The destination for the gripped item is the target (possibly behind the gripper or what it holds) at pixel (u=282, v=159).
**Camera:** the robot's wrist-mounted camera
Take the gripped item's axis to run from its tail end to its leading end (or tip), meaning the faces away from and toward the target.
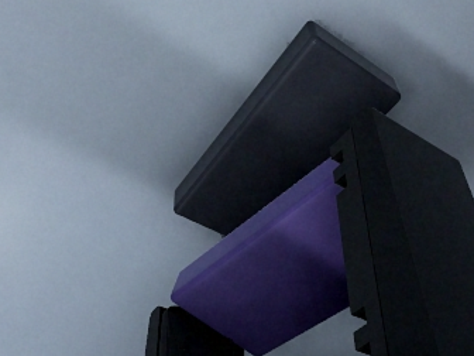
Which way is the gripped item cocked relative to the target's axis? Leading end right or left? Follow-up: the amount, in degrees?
right, 14°
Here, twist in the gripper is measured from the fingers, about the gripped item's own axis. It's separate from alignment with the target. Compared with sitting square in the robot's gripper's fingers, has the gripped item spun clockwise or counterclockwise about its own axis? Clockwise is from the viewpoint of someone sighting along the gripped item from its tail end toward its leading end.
clockwise
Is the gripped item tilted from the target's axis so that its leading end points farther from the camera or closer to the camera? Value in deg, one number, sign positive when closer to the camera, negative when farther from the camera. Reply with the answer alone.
-3
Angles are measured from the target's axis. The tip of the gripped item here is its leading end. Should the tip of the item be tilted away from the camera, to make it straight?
No
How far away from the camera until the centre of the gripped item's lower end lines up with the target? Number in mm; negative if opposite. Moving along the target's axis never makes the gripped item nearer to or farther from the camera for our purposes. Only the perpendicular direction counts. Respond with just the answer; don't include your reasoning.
-1.0
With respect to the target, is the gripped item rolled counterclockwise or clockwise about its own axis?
clockwise
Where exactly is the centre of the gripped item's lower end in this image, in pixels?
[308, 244]
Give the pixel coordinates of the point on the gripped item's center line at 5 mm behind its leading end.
[303, 267]
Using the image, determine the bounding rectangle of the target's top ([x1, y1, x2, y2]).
[169, 34, 406, 253]
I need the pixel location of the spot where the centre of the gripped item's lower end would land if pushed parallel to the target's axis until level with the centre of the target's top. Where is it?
[294, 162]
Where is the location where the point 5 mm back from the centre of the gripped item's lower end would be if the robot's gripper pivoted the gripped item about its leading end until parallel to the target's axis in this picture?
[312, 267]
